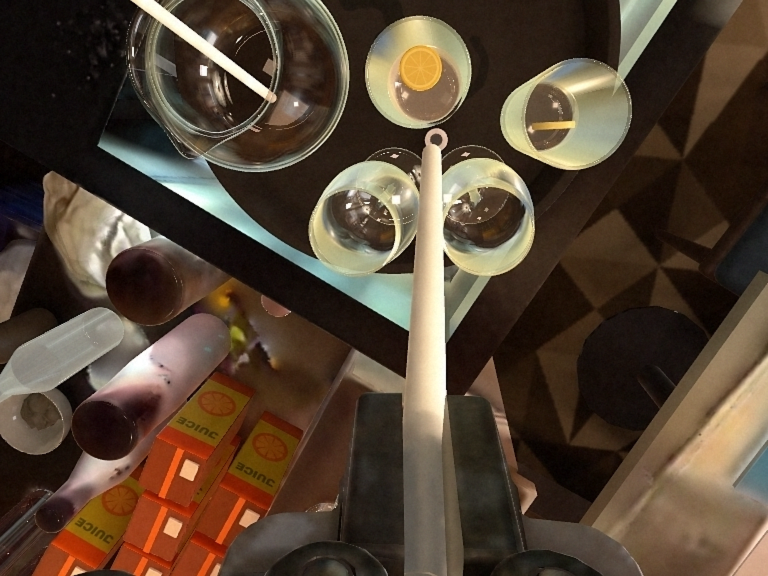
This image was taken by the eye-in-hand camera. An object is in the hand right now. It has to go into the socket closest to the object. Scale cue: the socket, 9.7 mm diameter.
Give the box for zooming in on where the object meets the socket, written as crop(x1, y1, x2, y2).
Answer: crop(380, 110, 480, 210)
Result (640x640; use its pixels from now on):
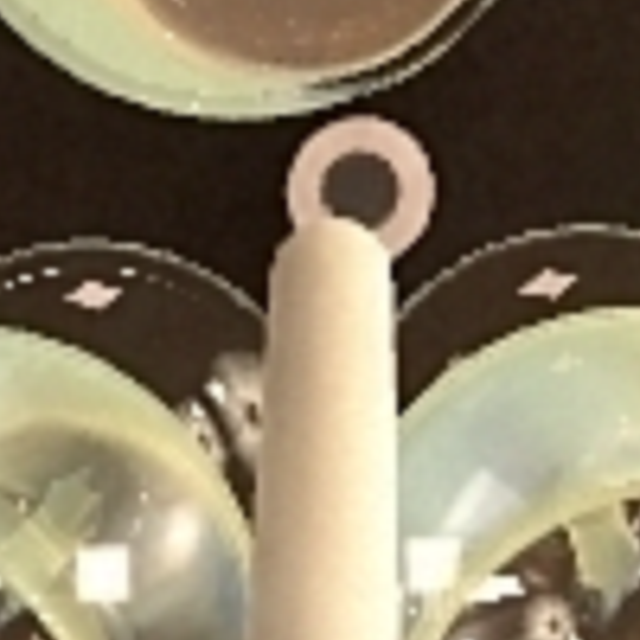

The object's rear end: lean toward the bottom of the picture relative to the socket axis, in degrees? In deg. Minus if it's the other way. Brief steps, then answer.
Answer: Leading end at (331, 277)
50 mm back along its center line: (324, 538)
If it were straight, that would be at (318, 315)
The difference has a component of 224.7 px toward the bottom of the picture
At about 18.56 px/mm, that's 224.7 / 18.56 = 12.1 mm
Its rear end leans asin(12.1 / 50) = 14° that way, so its leading end points toward the top of the picture
So: +14
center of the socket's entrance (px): (359, 192)
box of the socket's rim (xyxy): [318, 150, 401, 234]
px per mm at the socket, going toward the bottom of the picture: 8.8
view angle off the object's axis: 16 degrees

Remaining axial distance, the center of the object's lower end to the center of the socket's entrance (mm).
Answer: Hard to tell when looking along the axis: about 184 to 231 mm. A look from the side would help.
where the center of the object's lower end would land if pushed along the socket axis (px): (354, 205)
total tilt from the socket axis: 14 degrees
